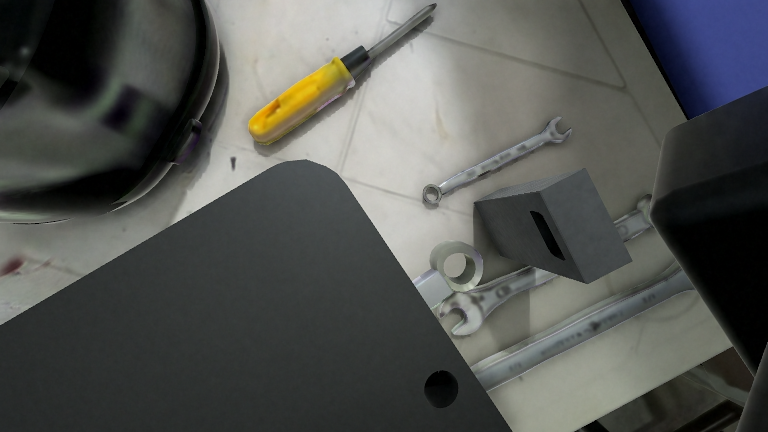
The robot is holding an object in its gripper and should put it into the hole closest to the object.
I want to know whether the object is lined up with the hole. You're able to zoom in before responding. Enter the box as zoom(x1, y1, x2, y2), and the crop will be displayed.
zoom(390, 110, 610, 330)
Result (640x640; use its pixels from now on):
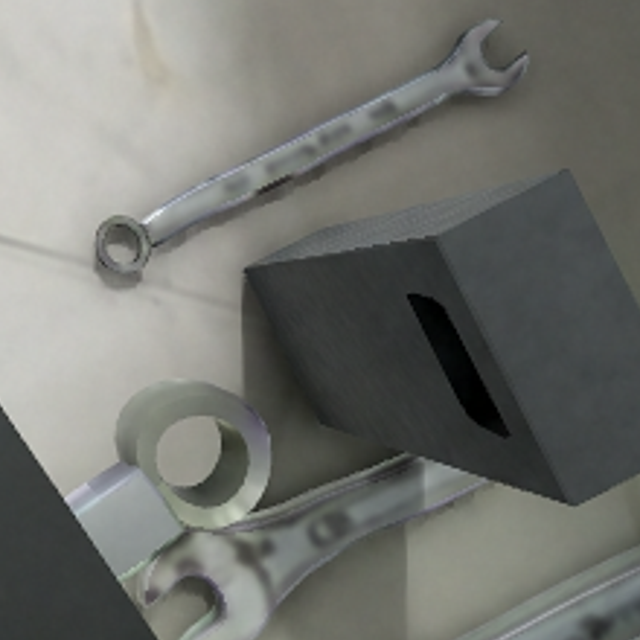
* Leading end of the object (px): (252, 411)
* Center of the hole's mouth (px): (455, 363)
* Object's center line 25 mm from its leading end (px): (124, 501)
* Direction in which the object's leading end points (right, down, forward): [0.83, -0.56, 0.07]
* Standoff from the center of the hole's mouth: 31.9 mm
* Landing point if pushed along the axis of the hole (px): (429, 321)

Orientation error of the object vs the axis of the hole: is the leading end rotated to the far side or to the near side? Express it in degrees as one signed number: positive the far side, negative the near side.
+1

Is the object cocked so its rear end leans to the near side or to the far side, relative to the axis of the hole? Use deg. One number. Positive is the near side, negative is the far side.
+1

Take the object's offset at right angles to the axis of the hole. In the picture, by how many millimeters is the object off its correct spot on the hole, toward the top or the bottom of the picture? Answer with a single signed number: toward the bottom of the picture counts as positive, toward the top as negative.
-7.5 mm

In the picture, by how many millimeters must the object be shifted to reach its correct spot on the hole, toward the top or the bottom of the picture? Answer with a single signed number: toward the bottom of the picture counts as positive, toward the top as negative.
+7.5 mm

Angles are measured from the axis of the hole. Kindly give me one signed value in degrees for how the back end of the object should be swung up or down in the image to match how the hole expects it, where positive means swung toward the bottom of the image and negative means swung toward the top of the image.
-8°

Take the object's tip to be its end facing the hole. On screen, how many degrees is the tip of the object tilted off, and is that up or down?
8°, up
